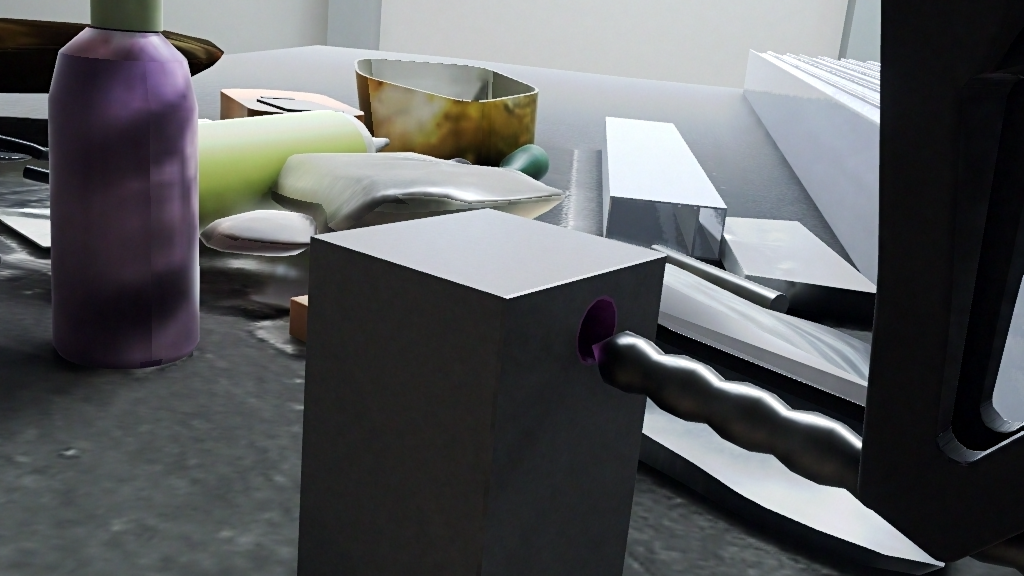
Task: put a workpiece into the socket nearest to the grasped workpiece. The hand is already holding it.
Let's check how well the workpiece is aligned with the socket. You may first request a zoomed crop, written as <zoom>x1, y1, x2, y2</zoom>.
<zoom>550, 210, 790, 450</zoom>
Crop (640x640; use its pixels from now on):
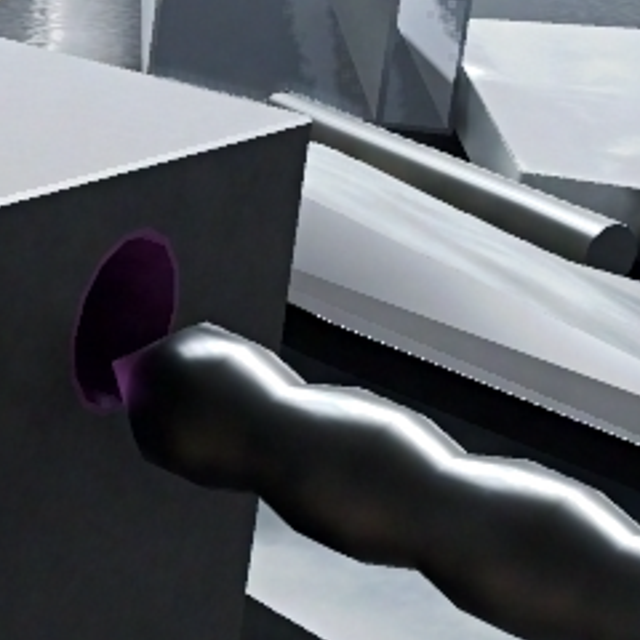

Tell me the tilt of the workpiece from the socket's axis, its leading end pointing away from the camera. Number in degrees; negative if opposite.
3

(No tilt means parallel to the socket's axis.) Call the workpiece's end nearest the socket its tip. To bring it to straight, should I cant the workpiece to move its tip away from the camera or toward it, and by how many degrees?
Tip toward the camera, 3°

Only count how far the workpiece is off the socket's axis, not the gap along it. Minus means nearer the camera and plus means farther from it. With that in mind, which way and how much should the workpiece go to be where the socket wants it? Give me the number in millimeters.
+0.9 mm

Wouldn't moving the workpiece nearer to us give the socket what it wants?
No
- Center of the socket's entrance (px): [126, 321]
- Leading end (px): [111, 362]
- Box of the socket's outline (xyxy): [75, 235, 174, 408]
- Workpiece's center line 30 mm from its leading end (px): [501, 538]
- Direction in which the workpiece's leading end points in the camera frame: [-0.72, -0.31, 0.62]

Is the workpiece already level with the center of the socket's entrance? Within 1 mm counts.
Yes
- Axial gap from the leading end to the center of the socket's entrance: 0.5 mm
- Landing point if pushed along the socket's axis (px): [106, 360]
